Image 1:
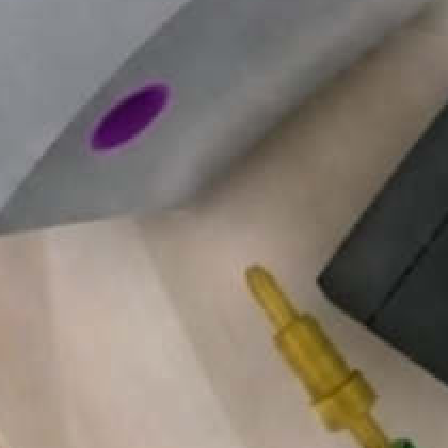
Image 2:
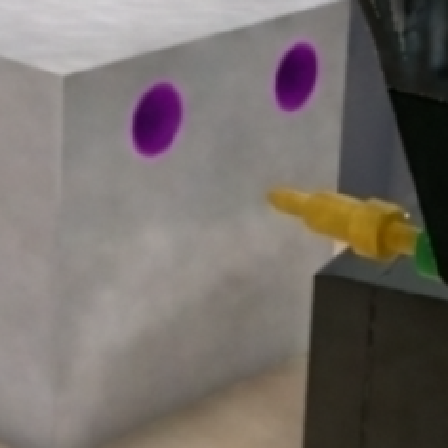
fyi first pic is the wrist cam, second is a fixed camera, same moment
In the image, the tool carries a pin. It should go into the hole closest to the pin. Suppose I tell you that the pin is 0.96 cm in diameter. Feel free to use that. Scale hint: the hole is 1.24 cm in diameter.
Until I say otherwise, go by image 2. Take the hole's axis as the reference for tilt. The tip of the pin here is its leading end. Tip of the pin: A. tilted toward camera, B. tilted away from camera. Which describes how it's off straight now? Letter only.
B
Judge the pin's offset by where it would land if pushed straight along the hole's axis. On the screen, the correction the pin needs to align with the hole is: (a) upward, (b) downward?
(a) upward
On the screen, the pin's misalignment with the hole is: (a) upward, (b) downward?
(b) downward
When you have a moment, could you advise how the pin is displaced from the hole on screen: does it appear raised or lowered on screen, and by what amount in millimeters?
Lowered, 6.7 mm
